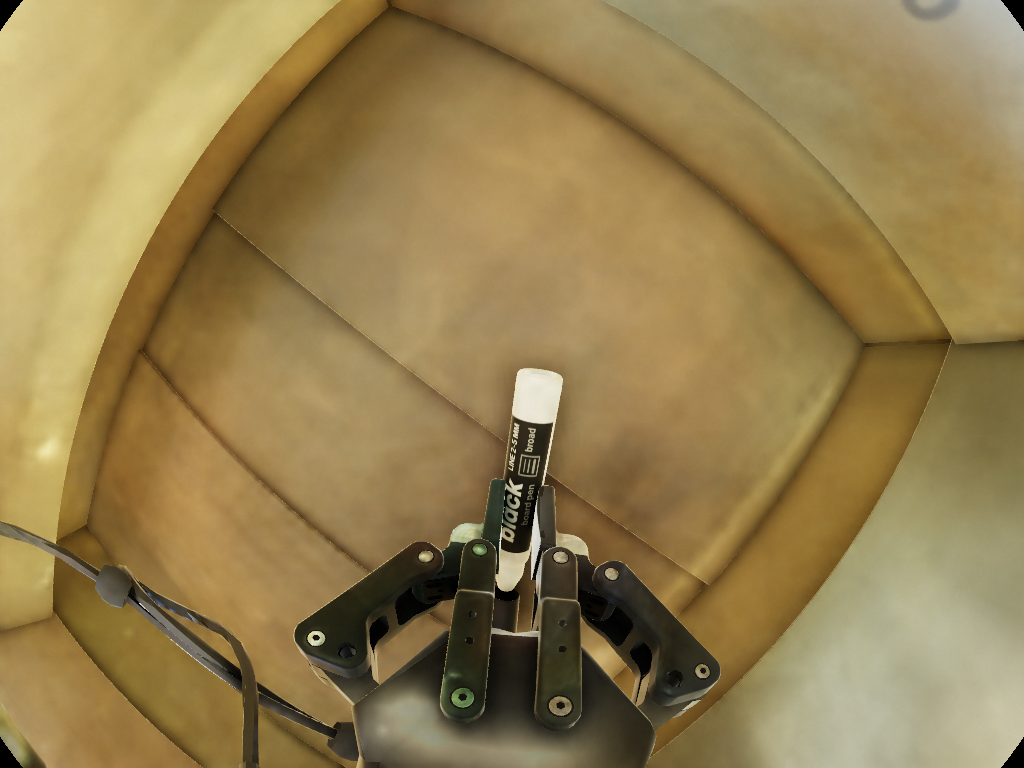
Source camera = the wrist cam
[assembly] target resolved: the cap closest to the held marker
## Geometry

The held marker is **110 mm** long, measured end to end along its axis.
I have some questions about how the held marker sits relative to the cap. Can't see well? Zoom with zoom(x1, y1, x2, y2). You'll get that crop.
zoom(450, 490, 590, 630)
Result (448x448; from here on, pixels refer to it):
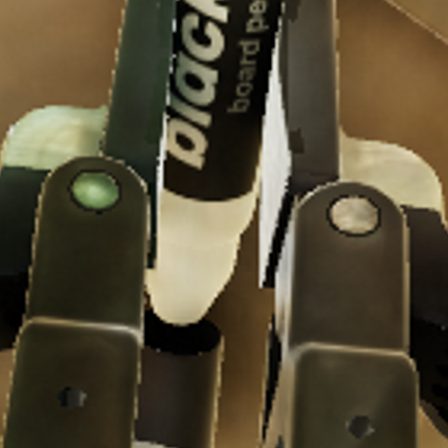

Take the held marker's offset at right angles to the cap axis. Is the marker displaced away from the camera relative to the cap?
Yes

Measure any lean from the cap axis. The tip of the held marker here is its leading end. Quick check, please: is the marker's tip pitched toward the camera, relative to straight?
No

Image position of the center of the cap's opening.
x=174, y=332

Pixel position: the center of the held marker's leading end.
x=178, y=307

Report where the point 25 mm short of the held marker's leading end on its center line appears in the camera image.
x=199, y=185

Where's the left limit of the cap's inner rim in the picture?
x=128, y=325

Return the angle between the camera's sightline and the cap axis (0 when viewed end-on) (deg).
61

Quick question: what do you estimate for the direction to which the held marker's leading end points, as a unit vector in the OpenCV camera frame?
[-0.13, 0.96, 0.25]

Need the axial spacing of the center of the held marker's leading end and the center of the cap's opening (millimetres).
3.6

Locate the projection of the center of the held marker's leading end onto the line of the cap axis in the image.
x=177, y=313

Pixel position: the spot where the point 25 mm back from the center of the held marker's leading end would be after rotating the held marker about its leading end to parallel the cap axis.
x=202, y=166

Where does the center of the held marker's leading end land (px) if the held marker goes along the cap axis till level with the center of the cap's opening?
x=175, y=326

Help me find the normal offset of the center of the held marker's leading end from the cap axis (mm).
2.0
